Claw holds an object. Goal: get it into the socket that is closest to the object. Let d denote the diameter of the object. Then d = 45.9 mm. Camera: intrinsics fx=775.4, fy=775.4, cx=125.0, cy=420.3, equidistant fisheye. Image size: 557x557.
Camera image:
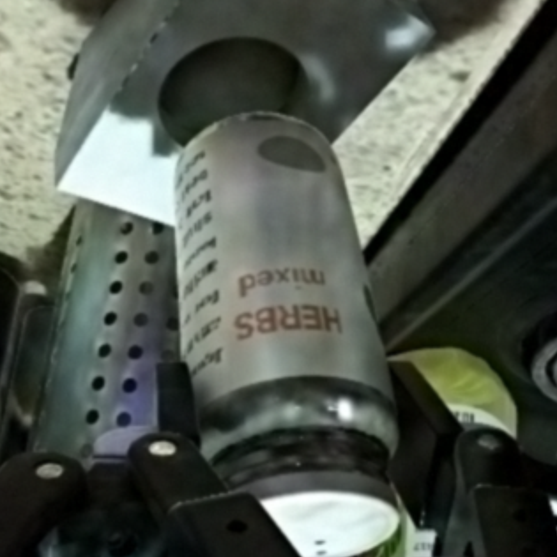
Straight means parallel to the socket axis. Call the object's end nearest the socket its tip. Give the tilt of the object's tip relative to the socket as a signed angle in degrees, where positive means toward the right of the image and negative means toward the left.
+5°
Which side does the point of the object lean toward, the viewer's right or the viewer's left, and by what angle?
The viewer's right, 5°
